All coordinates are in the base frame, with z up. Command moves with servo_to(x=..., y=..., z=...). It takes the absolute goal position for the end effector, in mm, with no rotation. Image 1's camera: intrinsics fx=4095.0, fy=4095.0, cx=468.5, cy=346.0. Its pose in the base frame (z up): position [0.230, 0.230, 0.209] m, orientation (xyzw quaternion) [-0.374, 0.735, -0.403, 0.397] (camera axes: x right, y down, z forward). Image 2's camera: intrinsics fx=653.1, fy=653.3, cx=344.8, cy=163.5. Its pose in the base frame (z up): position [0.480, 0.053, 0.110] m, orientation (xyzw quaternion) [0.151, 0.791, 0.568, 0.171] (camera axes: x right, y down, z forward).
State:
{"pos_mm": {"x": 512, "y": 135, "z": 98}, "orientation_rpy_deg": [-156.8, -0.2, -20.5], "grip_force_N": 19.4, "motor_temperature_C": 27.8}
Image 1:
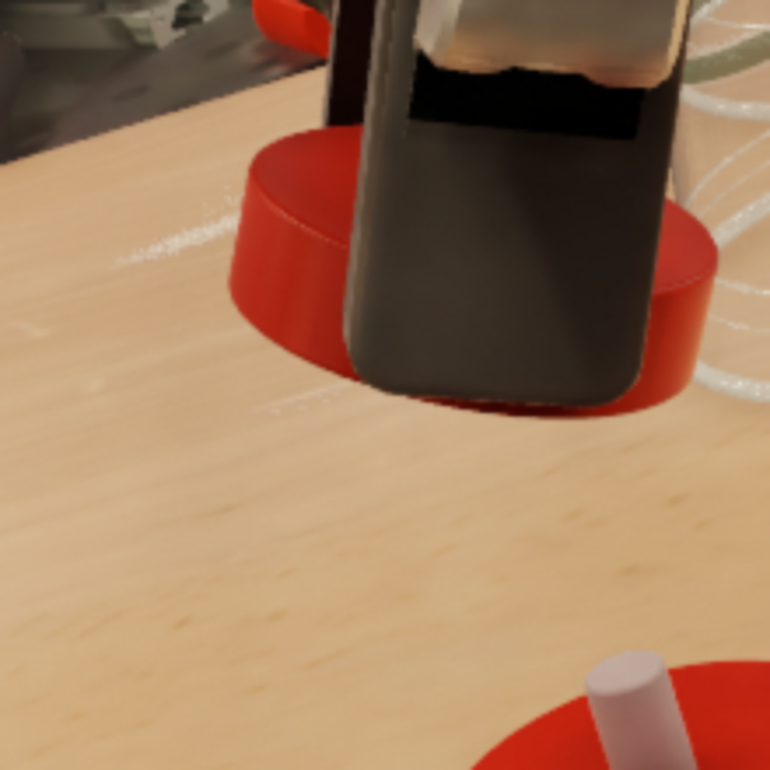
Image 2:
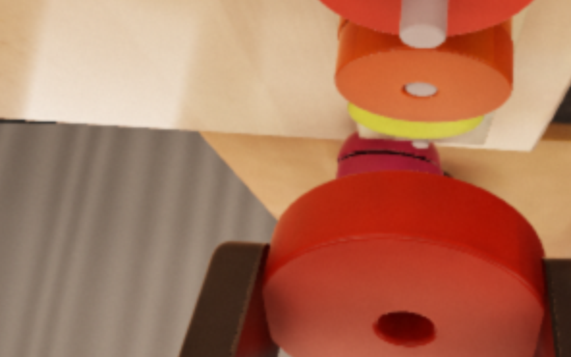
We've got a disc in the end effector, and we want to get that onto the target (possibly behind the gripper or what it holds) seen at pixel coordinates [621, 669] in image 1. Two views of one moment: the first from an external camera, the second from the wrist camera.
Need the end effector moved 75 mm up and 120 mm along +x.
servo_to(x=632, y=135, z=173)

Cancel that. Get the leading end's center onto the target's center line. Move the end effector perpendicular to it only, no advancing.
servo_to(x=510, y=131, z=98)

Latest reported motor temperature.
27.8 C
